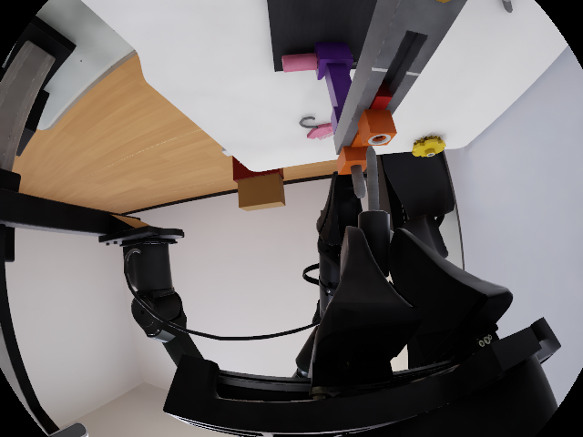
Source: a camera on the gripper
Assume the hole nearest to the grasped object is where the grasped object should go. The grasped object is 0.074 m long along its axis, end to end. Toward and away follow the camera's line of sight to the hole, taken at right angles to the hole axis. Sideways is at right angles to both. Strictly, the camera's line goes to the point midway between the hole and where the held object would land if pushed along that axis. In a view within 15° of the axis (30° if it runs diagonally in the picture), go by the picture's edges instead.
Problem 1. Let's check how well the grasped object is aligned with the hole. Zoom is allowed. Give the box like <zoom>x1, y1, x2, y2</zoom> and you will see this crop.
<zoom>320, 100, 420, 200</zoom>
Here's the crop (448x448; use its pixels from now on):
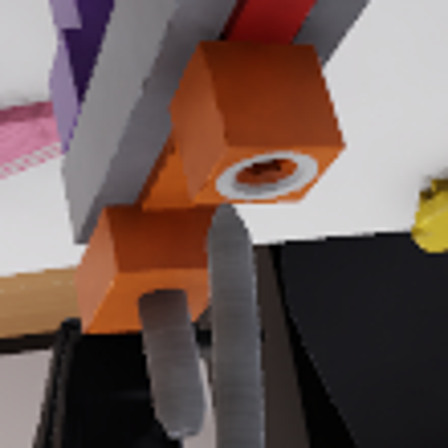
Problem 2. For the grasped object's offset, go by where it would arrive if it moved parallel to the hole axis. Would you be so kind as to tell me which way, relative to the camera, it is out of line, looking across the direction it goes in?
Toward the camera
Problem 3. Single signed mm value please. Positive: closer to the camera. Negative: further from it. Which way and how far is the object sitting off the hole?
9.5
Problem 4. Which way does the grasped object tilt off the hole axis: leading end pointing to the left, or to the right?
Right
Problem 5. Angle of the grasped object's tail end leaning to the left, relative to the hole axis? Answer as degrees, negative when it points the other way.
7
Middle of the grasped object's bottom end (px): (226, 204)
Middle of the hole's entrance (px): (267, 177)
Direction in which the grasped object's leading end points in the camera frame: [0.05, -0.99, 0.16]
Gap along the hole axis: 6.9 mm
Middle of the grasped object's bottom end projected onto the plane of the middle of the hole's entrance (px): (214, 158)
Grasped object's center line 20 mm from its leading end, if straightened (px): (257, 348)
